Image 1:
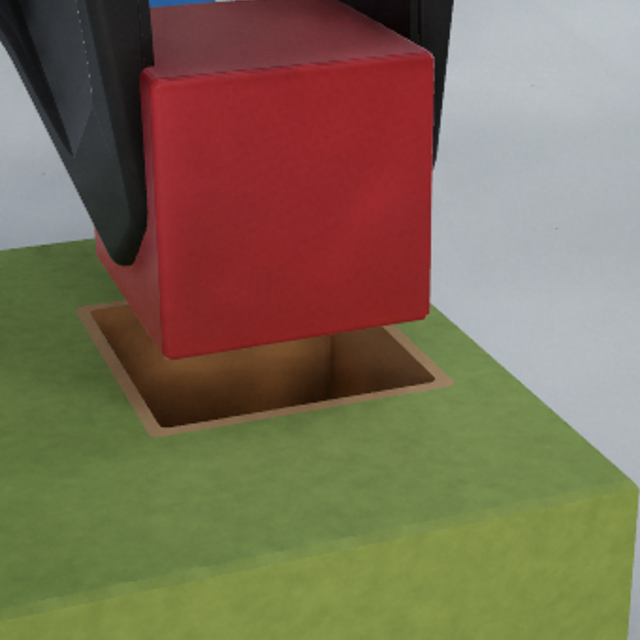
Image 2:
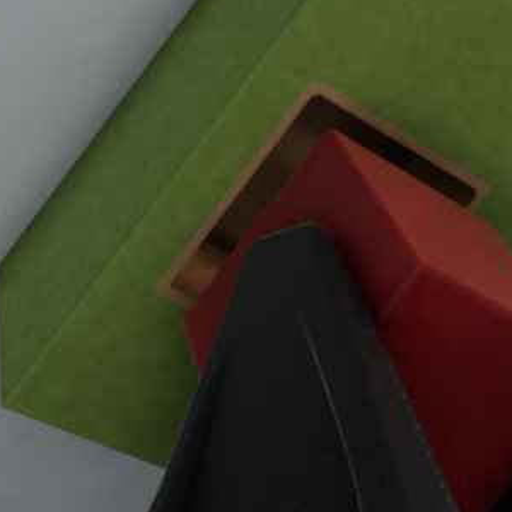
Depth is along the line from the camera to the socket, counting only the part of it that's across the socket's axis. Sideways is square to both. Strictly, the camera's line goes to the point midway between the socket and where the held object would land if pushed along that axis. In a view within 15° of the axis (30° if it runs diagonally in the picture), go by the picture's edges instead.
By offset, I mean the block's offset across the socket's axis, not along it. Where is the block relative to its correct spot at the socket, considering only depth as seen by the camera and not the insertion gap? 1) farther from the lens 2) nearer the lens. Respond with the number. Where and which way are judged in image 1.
1
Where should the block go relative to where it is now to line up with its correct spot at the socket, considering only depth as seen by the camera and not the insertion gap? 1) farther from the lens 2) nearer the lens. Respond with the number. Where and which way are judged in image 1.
2
